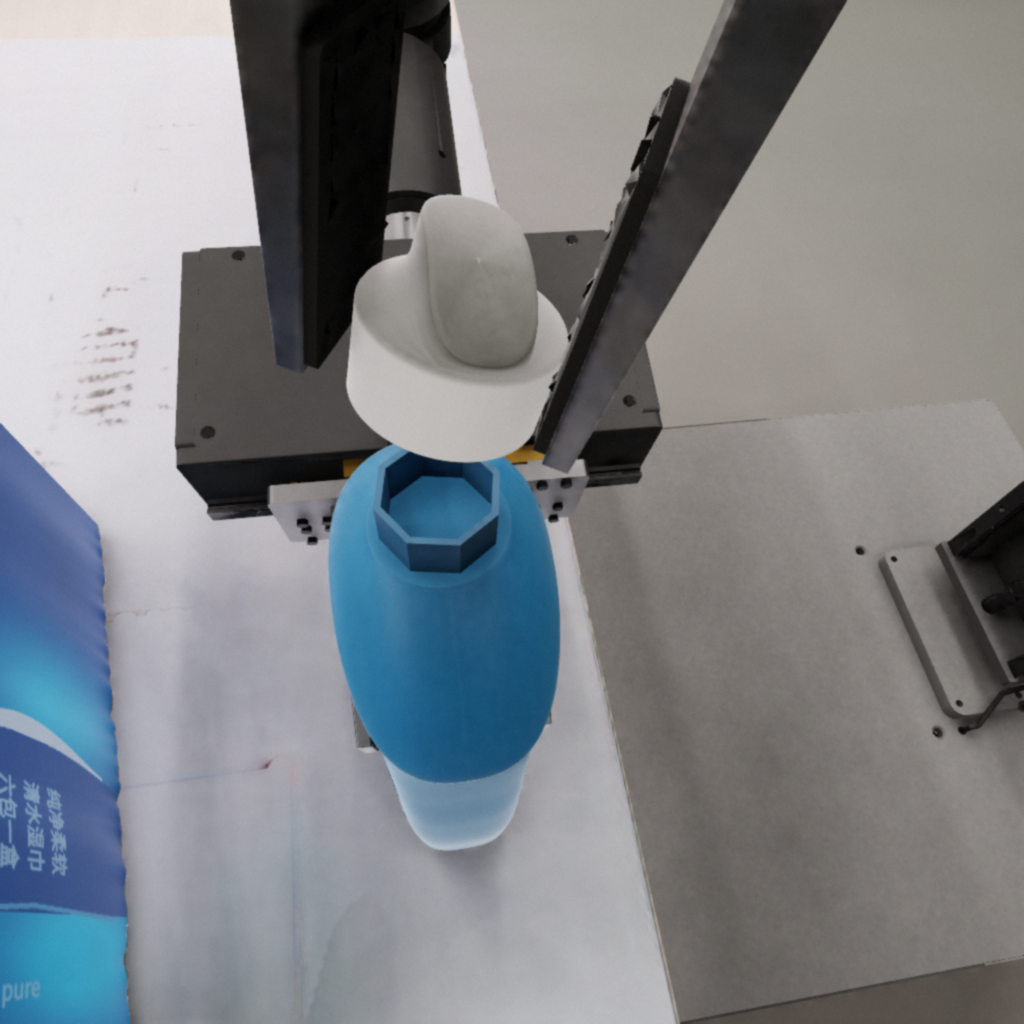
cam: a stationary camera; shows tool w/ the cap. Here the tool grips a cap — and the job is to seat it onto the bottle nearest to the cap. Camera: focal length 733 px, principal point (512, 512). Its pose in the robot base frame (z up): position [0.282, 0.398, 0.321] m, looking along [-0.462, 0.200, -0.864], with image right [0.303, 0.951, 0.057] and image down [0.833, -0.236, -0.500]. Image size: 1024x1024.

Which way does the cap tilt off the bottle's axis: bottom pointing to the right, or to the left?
Left

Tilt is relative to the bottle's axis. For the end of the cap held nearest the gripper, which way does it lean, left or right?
right

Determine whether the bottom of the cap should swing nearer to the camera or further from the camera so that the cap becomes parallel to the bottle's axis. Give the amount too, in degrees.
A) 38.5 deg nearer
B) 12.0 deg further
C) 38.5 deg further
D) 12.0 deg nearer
B

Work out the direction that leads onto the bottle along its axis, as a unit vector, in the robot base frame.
[0.00, 0.00, -1.00]

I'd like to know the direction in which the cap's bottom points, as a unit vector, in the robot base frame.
[0.15, -0.26, -0.95]

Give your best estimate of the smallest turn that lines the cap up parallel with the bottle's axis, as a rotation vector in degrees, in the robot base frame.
[15, 9, 0]

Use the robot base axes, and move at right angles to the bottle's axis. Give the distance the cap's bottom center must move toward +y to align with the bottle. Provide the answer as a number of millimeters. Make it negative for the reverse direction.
-2

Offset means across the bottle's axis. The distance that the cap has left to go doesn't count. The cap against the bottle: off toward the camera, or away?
toward the camera

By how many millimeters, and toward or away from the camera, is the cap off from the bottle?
1 mm toward the camera.
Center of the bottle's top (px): (437, 489)
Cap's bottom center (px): (444, 394)
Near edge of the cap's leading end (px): (453, 461)
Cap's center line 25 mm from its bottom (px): (479, 254)
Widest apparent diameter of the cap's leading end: 195 px
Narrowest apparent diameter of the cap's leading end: 119 px
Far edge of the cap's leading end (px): (437, 337)
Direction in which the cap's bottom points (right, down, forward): [-0.26, 0.66, 0.70]
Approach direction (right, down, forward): [-0.06, 0.50, 0.86]
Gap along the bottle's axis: 32 mm
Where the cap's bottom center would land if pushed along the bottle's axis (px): (448, 495)
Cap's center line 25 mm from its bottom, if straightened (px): (440, 274)
